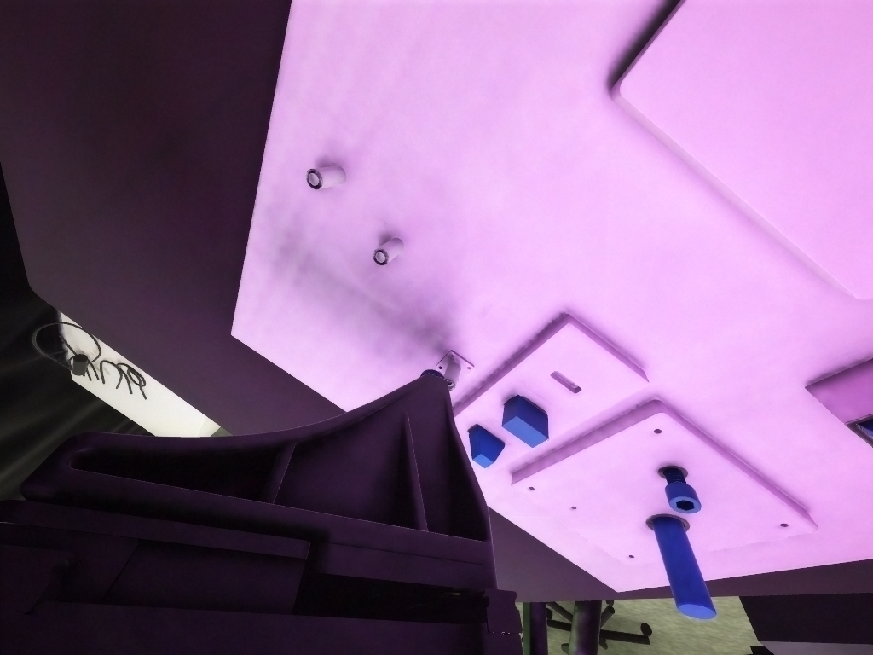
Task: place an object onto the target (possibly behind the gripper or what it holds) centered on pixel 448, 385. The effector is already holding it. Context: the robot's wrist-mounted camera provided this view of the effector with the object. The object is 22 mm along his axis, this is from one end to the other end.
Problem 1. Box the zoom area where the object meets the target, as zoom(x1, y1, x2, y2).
zoom(380, 330, 480, 430)
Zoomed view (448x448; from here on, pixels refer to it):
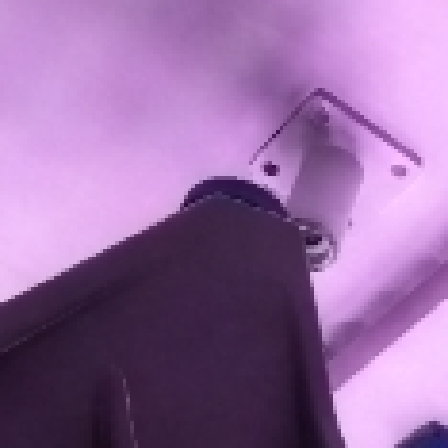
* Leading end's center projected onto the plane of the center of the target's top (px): [243, 209]

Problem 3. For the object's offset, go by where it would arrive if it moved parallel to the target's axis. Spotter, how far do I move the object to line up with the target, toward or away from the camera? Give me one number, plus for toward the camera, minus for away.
-1.9 mm

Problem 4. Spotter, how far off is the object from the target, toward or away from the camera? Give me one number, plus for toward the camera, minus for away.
+1.9 mm
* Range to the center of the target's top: 16.4 cm
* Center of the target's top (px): [304, 247]
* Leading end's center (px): [238, 221]
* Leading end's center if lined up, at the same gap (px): [299, 260]
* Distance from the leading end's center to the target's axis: 0.88 cm
